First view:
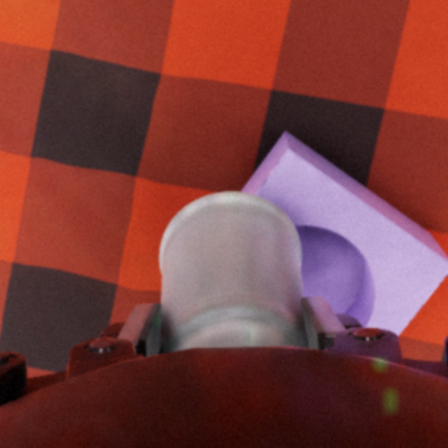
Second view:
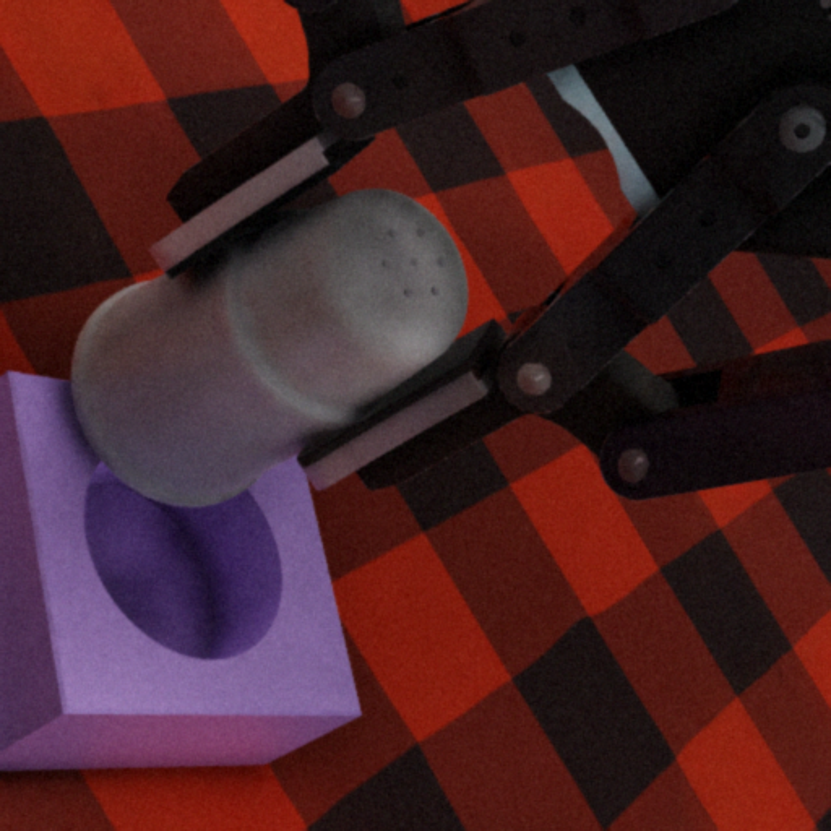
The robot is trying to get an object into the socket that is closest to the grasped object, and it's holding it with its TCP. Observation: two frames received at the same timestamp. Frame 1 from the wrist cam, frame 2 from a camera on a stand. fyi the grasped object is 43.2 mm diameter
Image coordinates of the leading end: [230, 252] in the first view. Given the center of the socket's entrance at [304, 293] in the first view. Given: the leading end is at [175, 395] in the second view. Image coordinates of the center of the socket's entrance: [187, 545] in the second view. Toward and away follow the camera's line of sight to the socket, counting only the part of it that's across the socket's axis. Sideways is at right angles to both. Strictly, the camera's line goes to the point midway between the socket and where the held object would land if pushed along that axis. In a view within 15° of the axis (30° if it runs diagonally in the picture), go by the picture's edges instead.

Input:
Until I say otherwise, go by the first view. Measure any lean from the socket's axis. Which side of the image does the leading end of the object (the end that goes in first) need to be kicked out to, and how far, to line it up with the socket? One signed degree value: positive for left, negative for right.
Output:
-4°
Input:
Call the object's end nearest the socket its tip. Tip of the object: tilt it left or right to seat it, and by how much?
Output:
Right by 4°
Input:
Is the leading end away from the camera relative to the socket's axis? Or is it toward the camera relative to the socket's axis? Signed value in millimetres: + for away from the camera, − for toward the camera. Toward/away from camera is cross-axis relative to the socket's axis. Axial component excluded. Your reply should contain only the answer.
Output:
-15
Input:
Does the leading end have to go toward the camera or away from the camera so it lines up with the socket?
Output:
Away
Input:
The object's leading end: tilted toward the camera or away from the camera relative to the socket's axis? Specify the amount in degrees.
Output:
Toward, 13 deg
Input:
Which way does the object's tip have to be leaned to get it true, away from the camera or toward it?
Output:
Away
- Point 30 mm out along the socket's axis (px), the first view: [311, 342]
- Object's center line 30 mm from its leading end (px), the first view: [233, 320]
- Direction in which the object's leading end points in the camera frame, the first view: [-0.01, -0.31, 0.95]
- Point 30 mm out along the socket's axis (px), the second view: [292, 476]
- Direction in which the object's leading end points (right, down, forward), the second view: [-0.61, 0.27, 0.75]
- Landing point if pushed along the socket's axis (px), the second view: [155, 410]
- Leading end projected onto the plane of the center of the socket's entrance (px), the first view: [231, 245]
